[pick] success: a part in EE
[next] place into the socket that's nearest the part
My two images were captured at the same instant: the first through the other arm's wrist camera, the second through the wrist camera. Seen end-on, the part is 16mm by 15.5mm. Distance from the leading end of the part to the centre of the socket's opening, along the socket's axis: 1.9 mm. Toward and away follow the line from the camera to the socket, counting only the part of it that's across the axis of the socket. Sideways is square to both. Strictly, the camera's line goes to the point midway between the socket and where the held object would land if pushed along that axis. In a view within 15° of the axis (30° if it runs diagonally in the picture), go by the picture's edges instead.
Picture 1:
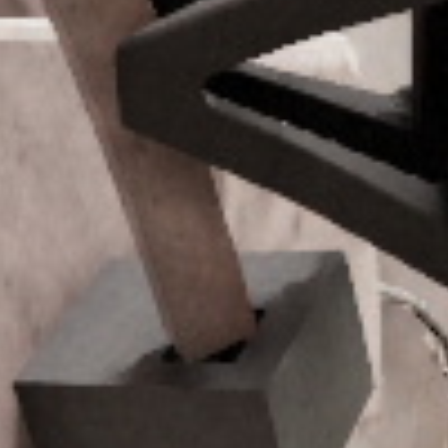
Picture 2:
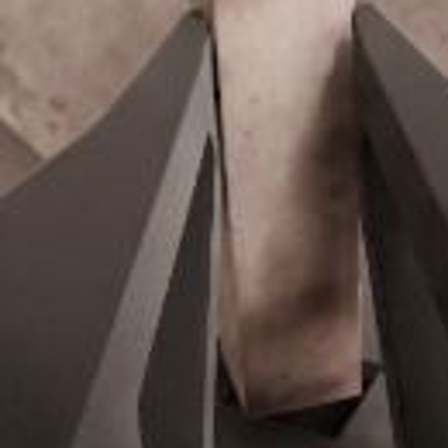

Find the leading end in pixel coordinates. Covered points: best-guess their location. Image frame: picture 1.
[210, 331]
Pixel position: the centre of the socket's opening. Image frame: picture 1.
[213, 334]
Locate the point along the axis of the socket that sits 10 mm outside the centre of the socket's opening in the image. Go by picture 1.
[200, 286]
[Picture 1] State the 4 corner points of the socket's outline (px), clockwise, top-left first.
[193, 307], [268, 307], [235, 362], [158, 360]
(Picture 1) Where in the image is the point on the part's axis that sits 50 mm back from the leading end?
[126, 81]
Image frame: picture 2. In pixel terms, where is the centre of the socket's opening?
[304, 385]
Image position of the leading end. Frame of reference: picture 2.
[289, 375]
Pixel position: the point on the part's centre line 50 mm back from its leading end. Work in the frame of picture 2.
[272, 73]
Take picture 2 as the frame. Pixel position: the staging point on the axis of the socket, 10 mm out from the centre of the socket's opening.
[303, 336]
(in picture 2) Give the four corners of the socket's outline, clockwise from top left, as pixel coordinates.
[276, 335], [384, 364], [337, 439], [221, 402]
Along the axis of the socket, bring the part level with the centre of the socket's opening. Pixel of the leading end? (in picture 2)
[289, 384]
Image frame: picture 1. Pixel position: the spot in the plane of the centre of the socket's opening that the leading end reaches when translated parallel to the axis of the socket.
[213, 340]
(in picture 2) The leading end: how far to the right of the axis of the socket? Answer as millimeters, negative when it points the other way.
-2.1
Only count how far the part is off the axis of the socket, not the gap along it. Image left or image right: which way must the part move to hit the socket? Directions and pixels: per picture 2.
Image right
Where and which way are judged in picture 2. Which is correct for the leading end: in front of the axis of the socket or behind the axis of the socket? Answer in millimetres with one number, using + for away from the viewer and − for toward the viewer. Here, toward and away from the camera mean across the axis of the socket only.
0.2
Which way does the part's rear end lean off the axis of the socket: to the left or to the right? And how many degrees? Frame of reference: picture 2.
Left, 1.3°
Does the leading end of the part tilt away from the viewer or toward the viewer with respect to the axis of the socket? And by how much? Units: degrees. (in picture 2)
Toward, 0.4°
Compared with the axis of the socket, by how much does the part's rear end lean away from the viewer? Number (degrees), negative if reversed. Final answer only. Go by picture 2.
0.4
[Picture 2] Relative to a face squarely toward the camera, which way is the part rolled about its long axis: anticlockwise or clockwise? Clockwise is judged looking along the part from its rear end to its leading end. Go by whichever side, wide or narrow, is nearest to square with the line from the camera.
Anticlockwise
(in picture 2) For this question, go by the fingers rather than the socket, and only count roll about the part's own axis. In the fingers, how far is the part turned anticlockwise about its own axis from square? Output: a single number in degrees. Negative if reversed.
14.9
